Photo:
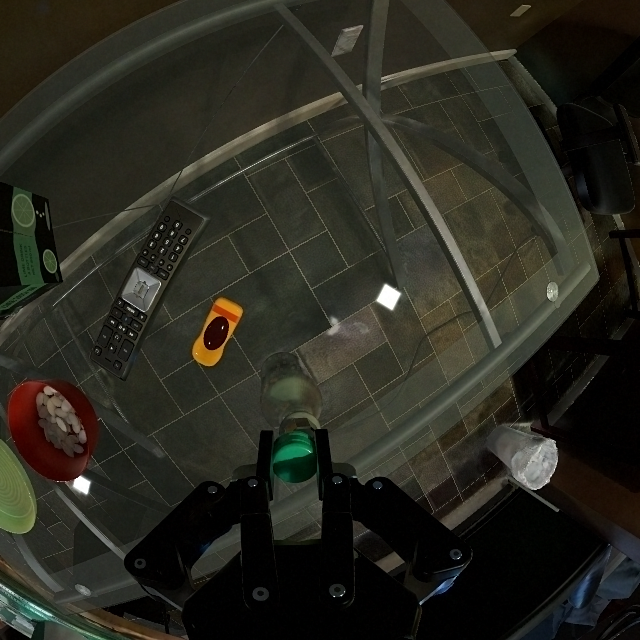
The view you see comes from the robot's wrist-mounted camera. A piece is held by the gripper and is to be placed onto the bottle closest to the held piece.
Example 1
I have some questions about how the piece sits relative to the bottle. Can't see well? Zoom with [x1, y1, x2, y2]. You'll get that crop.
[240, 390, 340, 490]
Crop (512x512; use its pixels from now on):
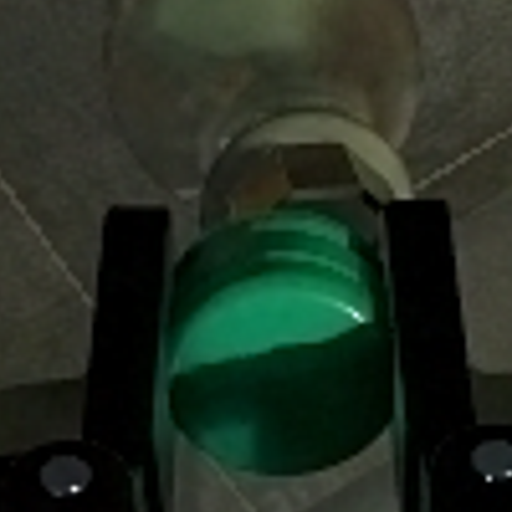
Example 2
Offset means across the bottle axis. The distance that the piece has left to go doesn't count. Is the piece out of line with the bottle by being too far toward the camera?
No
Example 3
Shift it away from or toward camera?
Toward
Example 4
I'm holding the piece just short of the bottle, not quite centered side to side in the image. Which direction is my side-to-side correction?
Rightward.
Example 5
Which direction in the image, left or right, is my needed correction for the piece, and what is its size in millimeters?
Right, 6 mm
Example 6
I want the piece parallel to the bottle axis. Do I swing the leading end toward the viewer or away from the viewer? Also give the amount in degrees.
Away, 1°
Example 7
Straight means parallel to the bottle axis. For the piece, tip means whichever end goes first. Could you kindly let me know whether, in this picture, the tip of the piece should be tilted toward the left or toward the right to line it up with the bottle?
The tip should be tilted toward the left.
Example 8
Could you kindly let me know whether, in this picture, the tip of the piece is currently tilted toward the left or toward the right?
The tip is tilted toward the right.
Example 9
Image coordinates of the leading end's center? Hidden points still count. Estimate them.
(280, 306)
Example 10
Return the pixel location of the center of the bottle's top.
(326, 263)
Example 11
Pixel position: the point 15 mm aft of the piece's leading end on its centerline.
(283, 376)
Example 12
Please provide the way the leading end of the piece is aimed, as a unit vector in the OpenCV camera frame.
[-0.09, -0.12, 0.99]
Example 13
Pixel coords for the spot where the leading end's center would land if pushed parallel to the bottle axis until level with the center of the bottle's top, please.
(276, 292)
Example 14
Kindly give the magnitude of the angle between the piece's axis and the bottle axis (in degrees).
6°
